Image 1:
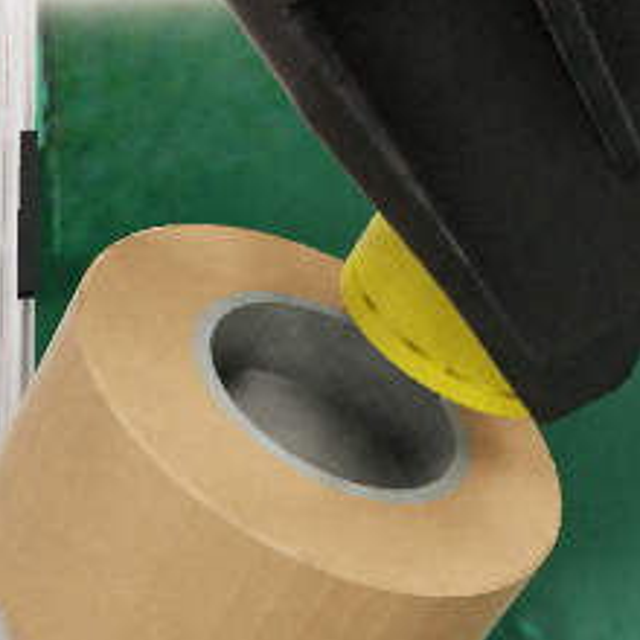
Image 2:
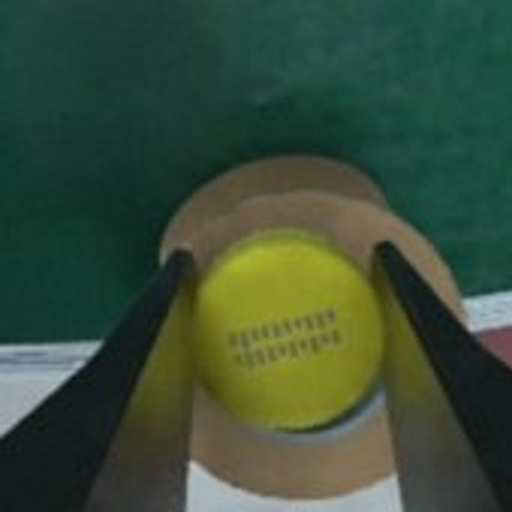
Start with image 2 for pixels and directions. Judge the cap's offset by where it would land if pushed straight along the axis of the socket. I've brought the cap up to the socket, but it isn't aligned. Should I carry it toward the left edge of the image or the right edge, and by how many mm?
The right edge, 4 mm
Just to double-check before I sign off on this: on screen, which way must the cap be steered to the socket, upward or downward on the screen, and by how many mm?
Downward, 11 mm
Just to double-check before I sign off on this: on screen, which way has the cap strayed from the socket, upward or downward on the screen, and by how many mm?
Upward, 11 mm
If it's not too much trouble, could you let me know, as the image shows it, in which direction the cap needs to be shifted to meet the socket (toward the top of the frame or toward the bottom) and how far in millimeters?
Toward the bottom of the frame, 11 mm
